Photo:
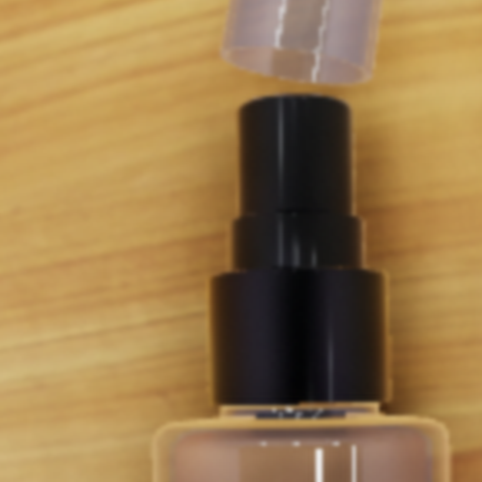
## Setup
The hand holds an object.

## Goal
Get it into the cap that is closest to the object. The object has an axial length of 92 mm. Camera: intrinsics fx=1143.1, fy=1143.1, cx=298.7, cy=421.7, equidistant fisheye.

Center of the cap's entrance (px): (295, 66)
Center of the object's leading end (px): (294, 106)
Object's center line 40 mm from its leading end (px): (300, 423)
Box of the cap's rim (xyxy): [227, 48, 365, 83]
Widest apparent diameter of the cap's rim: 139 px
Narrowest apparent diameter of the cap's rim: 29 px
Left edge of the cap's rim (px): (225, 56)
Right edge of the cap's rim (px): (365, 77)
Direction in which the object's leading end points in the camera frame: [-0.02, -1.00, -0.03]
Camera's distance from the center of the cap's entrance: 14.6 cm
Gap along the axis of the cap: 5.1 mm
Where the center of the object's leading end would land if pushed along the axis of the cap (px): (300, 67)
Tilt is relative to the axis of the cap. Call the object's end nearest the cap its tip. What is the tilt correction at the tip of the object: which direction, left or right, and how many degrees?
Right, 10°
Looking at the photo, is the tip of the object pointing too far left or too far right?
It's pointing too far left.
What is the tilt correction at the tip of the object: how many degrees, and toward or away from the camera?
4° toward the camera
